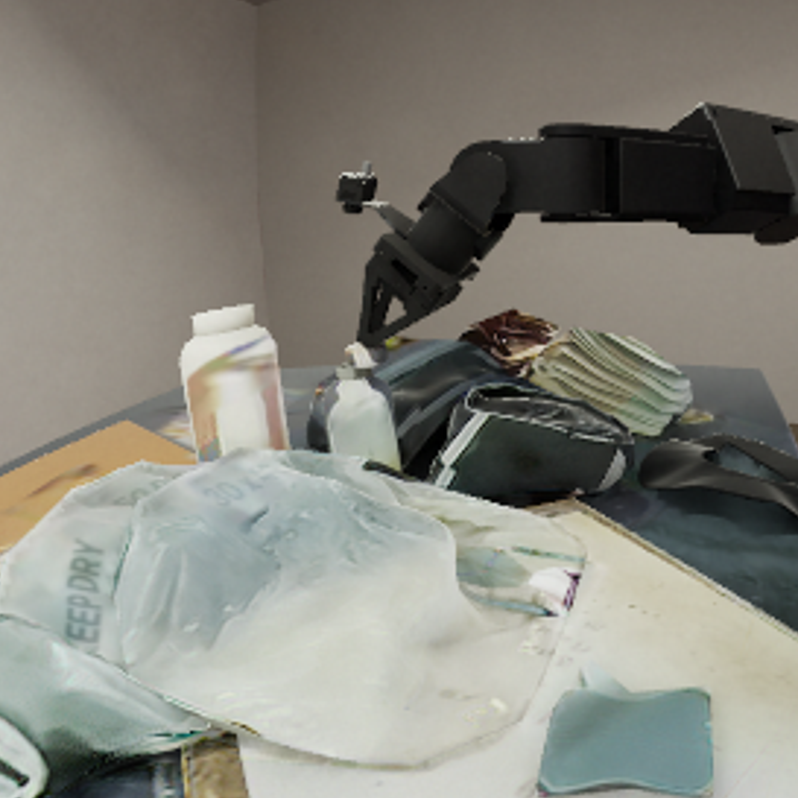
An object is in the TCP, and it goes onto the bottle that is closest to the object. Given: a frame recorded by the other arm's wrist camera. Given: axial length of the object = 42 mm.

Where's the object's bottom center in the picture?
(367, 360)
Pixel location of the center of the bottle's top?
(353, 364)
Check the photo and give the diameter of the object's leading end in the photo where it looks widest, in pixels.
41 px
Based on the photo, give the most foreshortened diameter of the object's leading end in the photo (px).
13 px
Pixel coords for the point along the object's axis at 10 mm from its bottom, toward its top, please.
(366, 350)
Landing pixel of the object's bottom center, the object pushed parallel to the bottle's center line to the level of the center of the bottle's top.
(368, 366)
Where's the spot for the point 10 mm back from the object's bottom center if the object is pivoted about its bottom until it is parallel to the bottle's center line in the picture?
(366, 349)
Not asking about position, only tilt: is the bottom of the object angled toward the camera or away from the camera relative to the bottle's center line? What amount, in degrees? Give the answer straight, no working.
Away, 11°
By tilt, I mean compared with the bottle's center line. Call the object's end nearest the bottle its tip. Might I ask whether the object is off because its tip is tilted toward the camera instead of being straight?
No
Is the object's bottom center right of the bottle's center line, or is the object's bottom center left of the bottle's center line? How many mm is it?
Unclear from this view: somewhere between 5.0 mm right and 17.0 mm right. I'd look again from closer, or from another side.
